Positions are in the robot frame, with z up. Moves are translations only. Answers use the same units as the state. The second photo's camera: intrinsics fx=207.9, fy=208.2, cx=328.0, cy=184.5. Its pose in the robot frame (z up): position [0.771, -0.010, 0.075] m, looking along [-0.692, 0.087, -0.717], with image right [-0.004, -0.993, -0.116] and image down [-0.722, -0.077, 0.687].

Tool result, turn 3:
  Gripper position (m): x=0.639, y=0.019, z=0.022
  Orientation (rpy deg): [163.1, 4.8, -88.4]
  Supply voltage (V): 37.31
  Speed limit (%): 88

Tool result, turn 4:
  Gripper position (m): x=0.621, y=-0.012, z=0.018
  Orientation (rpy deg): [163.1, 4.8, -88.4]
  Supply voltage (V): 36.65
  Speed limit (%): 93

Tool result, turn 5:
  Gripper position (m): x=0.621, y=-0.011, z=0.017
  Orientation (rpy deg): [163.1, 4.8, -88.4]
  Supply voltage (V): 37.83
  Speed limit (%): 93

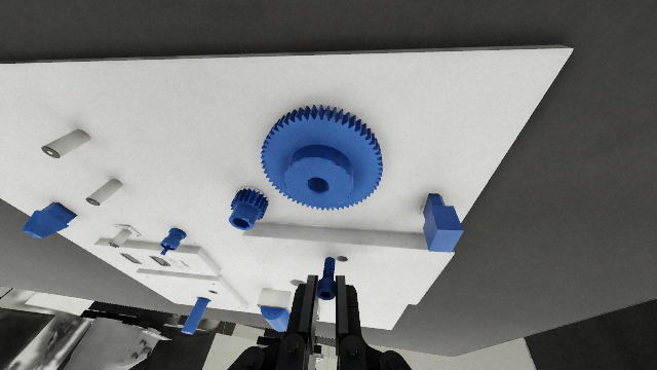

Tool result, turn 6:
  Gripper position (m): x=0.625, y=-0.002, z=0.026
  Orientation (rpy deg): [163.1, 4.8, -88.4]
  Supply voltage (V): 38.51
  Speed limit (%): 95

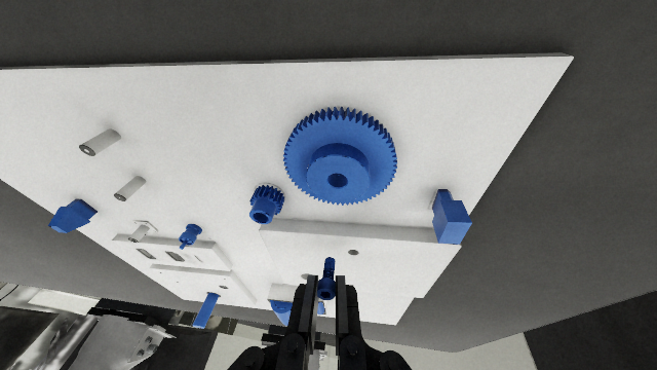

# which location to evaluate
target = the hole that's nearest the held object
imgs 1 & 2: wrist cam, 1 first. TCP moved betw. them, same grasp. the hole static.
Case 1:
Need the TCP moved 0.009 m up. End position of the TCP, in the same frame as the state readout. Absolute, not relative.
x=0.625, y=-0.002, z=0.035
